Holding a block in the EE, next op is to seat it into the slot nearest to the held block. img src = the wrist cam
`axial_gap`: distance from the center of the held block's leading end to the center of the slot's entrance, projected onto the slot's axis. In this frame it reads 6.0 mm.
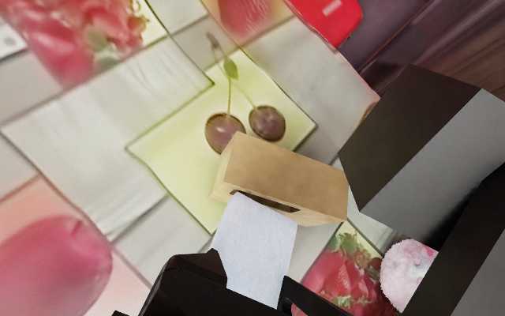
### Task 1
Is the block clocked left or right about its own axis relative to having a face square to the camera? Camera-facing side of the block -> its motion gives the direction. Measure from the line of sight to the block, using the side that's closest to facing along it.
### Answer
Right
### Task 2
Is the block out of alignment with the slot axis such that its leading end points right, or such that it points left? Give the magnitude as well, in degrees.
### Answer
5° right
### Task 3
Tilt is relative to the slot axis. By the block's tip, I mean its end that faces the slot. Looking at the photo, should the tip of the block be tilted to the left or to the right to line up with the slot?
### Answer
To the left.
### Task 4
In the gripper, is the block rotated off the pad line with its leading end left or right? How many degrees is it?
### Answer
0°
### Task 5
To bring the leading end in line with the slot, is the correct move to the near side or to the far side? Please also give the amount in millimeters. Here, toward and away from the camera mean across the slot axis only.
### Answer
Hard to tell from this view: probably between 9.0 mm to the near side and 3.0 mm to the far side. I'd look again from closer, or from another side.
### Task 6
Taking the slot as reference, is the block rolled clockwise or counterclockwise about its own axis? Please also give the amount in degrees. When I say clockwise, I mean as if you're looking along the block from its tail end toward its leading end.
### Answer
2° clockwise
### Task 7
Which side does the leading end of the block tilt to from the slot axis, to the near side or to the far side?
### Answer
Far side
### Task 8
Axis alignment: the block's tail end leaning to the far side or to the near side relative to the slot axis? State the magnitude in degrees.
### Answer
13° to the near side
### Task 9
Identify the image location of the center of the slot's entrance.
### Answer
(264, 201)
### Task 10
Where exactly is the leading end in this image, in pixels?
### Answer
(264, 209)
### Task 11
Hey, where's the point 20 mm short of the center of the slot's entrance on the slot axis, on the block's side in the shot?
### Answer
(259, 229)
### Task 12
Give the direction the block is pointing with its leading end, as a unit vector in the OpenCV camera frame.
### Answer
[0.30, -0.75, 0.58]
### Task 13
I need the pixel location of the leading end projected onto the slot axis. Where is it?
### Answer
(263, 209)
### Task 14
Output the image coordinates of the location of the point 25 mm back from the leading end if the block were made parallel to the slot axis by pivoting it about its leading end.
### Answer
(256, 245)
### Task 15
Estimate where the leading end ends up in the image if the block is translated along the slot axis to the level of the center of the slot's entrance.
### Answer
(265, 201)
